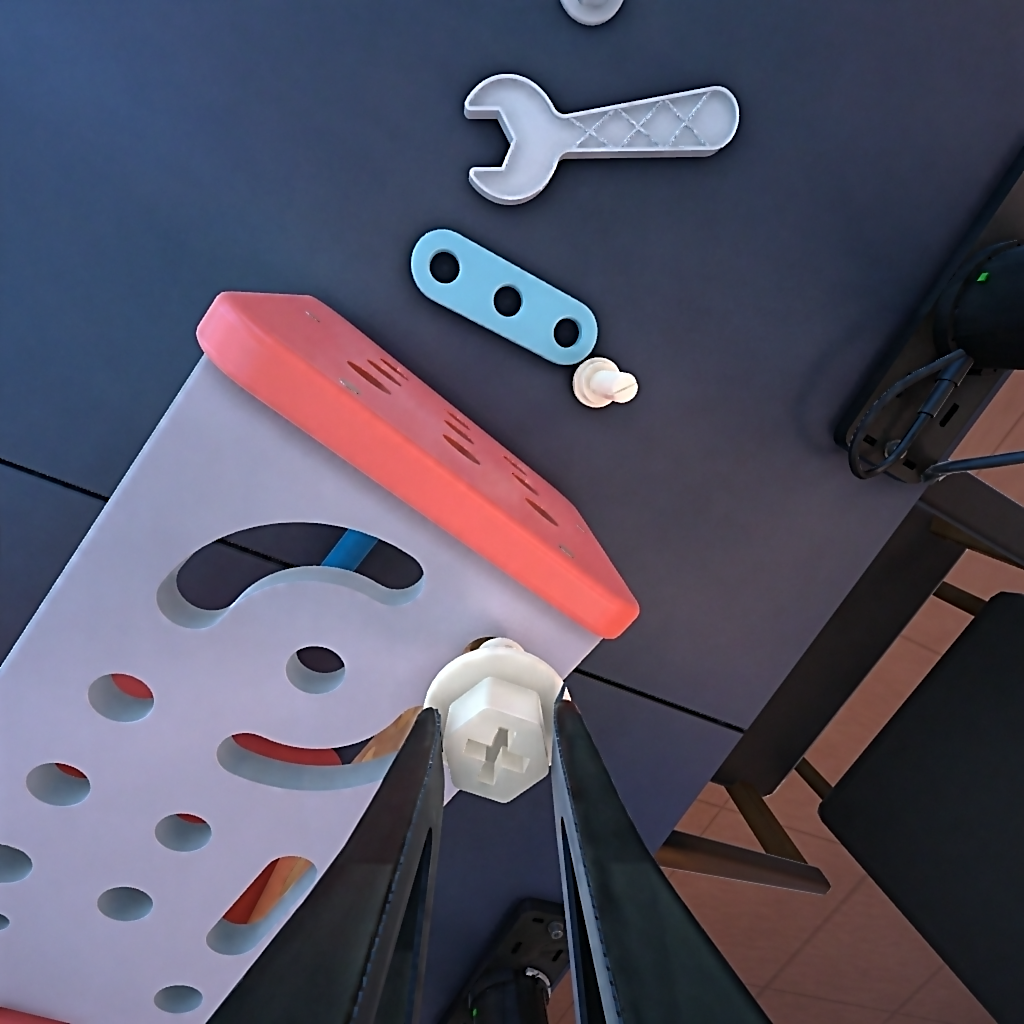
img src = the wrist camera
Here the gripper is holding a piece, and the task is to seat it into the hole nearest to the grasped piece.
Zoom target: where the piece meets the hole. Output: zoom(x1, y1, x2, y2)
zoom(360, 530, 630, 800)
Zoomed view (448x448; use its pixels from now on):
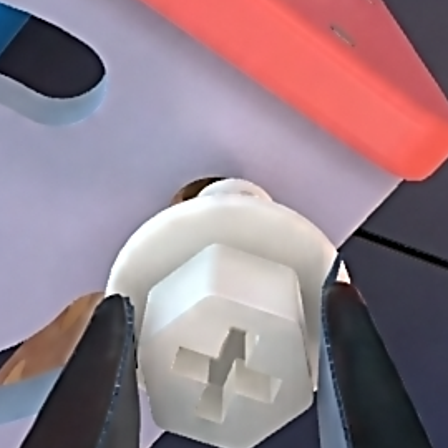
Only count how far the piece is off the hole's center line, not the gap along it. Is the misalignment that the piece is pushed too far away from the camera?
No
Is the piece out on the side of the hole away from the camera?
No
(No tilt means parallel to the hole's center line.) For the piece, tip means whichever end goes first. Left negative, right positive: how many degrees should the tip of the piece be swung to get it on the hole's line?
-6°
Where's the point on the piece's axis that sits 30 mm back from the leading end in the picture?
[225, 331]
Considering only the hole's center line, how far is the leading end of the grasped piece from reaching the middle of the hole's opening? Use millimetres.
4.4 mm
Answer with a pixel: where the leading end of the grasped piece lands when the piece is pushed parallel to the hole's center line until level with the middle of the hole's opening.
[229, 195]
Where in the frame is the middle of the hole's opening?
[211, 216]
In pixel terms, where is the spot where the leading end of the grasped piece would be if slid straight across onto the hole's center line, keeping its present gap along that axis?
[213, 232]
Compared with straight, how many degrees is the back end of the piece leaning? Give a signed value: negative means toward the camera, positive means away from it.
-7°
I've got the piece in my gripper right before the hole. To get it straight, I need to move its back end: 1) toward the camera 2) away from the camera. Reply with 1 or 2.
2
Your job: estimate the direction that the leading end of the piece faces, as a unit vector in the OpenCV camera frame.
[0.00, -0.21, 0.98]
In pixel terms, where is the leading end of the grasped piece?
[231, 211]
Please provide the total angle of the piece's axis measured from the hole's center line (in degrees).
9°
